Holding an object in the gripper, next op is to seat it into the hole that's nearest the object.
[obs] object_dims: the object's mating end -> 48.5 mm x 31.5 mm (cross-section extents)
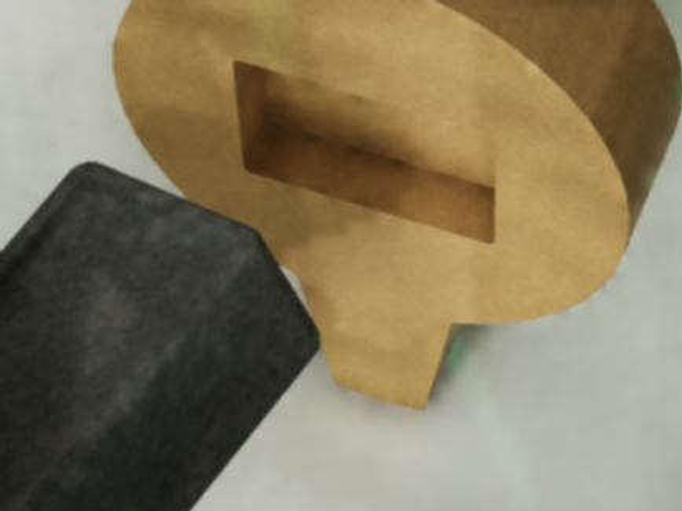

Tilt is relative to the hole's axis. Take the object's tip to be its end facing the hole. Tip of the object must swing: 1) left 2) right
1
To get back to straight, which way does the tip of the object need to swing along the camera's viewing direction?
Away from the camera
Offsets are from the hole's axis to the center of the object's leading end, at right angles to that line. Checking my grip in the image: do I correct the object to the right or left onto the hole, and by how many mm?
Right, 19 mm
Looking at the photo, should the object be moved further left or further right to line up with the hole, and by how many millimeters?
Further right, 19 mm
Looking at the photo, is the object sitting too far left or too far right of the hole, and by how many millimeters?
Too far left, 19 mm
